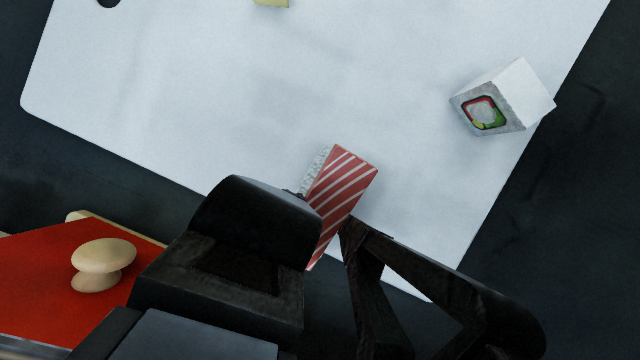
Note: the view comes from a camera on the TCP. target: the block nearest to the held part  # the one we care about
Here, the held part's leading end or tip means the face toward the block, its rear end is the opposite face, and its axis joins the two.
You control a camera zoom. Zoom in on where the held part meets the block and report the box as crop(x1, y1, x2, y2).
crop(200, 70, 440, 310)
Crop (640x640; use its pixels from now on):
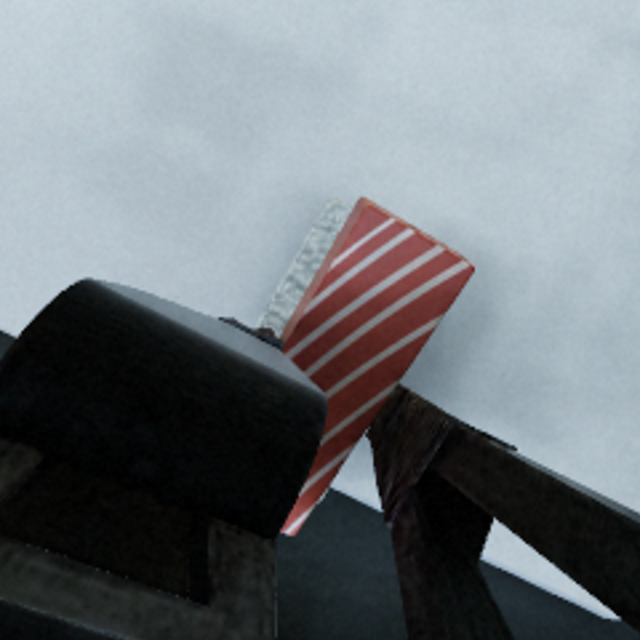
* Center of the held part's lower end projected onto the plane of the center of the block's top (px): (323, 355)
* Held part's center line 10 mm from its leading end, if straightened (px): (323, 377)
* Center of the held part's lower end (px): (323, 366)
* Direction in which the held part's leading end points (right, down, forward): [-0.04, -0.34, 0.94]
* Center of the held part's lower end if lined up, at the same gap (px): (323, 366)

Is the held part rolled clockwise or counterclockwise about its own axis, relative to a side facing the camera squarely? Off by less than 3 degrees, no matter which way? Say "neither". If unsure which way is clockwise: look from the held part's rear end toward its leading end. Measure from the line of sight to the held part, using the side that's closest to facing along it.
Clockwise

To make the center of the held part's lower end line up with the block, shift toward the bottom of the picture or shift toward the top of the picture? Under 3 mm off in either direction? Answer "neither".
neither

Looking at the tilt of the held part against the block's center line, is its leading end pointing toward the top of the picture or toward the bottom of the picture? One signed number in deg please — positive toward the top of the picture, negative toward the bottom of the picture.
15

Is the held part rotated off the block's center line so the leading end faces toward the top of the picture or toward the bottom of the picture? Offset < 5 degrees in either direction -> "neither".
Up
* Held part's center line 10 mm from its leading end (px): (325, 389)

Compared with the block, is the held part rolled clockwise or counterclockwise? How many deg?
Counterclockwise, 1 degree
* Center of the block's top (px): (323, 355)
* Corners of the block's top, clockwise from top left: (327, 193), (461, 269), (319, 509), (190, 438)
